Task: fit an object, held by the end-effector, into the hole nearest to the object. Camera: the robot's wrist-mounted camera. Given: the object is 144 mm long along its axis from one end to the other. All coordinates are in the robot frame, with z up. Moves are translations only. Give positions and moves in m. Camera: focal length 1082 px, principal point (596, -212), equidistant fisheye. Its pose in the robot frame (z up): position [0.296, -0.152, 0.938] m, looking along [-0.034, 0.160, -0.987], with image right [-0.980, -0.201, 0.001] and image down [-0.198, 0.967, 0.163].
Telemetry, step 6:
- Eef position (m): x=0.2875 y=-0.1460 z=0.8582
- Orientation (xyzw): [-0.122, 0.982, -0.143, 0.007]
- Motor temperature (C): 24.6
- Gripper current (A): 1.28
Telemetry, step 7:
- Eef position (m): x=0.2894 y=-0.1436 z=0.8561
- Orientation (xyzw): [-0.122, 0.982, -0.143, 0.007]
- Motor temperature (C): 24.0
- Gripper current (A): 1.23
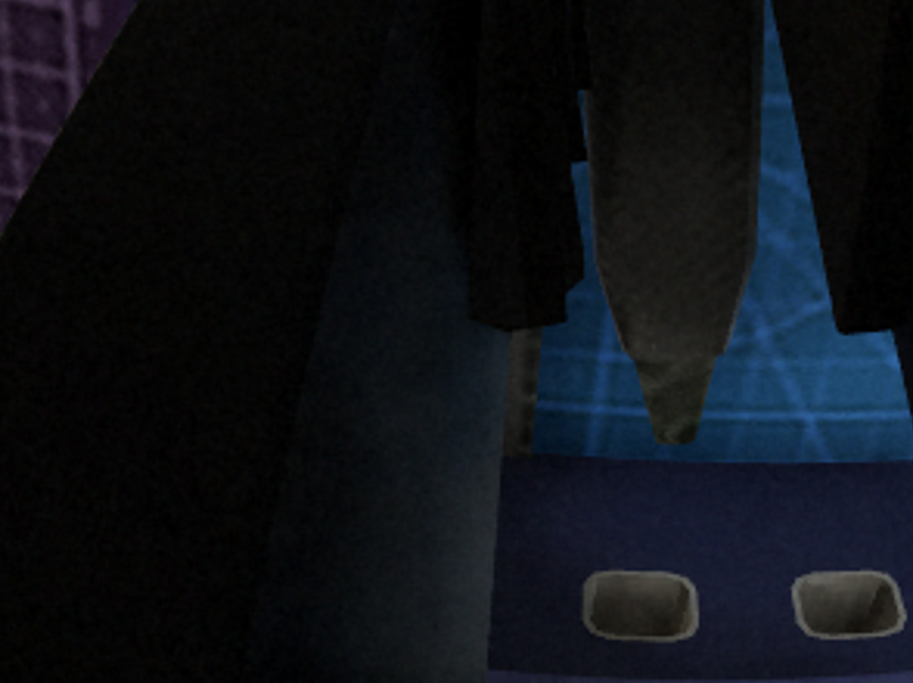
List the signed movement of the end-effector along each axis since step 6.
x=0.0019 y=0.0024 z=-0.0021
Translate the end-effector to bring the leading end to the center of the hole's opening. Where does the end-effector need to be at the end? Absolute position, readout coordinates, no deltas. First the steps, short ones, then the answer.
Now at x=0.2894 y=-0.1436 z=0.8561
Move by x=-0.0036 y=0.0315 z=-0.0019
x: 0.2894 - 0.0036 = 0.2858
y: -0.1436 + 0.0315 = -0.1121
z: 0.8561 - 0.0019 = 0.8542
So: x=0.2858 y=-0.1121 z=0.8542
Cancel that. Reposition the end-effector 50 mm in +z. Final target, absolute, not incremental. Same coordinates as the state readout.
x=0.2894 y=-0.1436 z=0.9061
